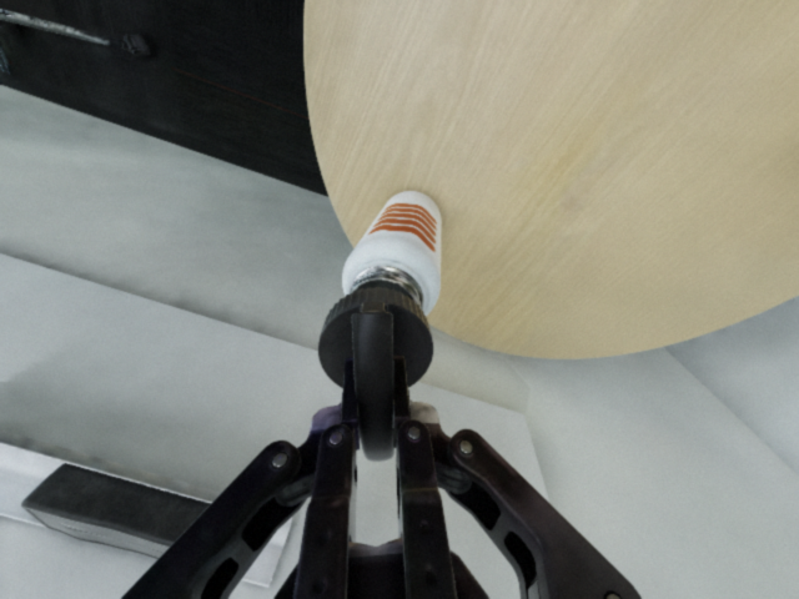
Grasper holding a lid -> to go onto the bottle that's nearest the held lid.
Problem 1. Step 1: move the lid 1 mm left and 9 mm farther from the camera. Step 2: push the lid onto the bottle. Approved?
No. Swing the lid's tail end 9° left and 10° farther from the camera, pivoting on its leading end. Then make that move, and push it straight on.

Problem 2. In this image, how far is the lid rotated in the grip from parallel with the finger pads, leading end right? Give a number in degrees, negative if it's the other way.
0
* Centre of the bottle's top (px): (382, 309)
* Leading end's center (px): (377, 334)
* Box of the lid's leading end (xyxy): [323, 286, 428, 375]
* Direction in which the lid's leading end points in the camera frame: [-0.07, -0.44, 0.90]
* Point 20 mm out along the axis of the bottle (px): (377, 325)
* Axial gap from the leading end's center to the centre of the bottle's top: 40 mm
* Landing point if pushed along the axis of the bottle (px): (387, 301)
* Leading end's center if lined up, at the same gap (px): (371, 344)
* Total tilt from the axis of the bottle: 14°
